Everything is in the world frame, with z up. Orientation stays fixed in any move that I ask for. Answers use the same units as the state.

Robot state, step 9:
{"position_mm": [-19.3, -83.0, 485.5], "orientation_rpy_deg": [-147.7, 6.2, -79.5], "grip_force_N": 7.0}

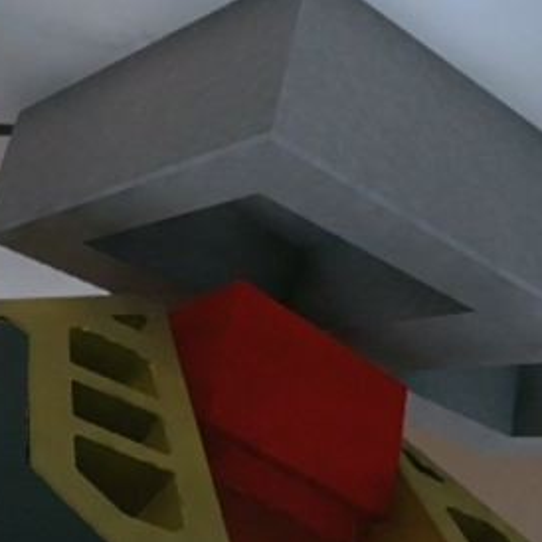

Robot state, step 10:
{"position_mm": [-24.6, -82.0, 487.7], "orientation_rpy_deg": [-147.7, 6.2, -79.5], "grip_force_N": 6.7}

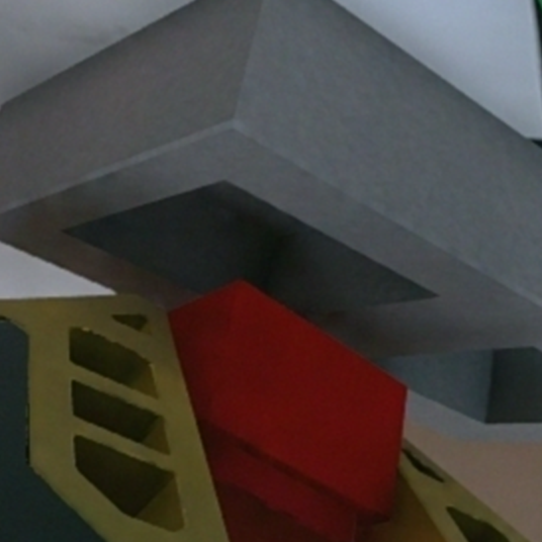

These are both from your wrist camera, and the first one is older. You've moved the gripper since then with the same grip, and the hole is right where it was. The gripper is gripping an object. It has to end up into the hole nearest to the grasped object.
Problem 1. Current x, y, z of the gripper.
[-24.6, -82.0, 487.7]
